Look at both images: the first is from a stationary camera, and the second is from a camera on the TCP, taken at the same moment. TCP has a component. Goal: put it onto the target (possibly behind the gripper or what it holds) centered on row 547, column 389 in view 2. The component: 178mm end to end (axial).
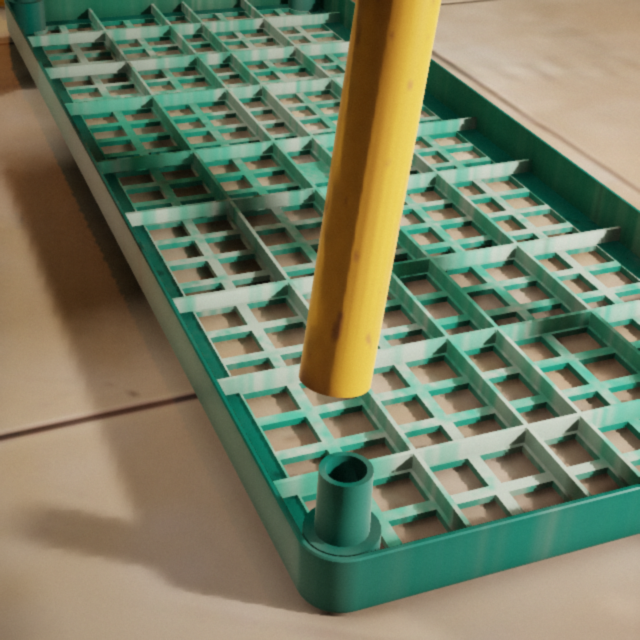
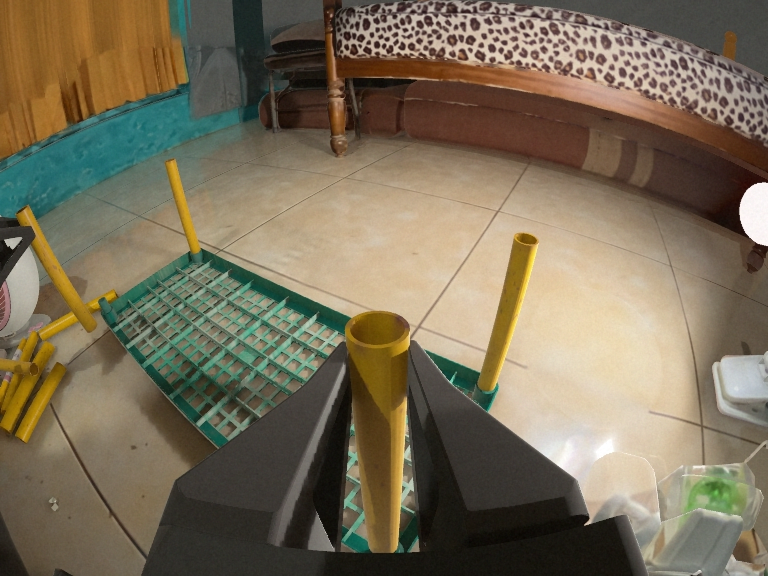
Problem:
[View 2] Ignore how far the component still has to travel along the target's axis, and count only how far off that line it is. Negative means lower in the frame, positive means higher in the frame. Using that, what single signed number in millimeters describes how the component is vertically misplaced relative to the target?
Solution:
-2.5 mm
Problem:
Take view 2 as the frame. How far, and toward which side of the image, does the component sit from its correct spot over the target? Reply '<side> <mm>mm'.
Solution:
left 4.1mm
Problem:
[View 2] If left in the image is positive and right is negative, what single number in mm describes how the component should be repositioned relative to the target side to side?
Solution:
-4.1 mm
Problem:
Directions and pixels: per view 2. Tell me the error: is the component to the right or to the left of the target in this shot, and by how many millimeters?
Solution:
To the left, 4.1 millimeters
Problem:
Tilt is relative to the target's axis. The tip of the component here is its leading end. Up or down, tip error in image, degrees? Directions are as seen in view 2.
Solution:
Down 9°
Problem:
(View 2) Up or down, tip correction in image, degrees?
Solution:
Up 9°
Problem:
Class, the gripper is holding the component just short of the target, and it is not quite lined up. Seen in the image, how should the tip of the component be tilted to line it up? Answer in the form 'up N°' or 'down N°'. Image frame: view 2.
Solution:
up 9°
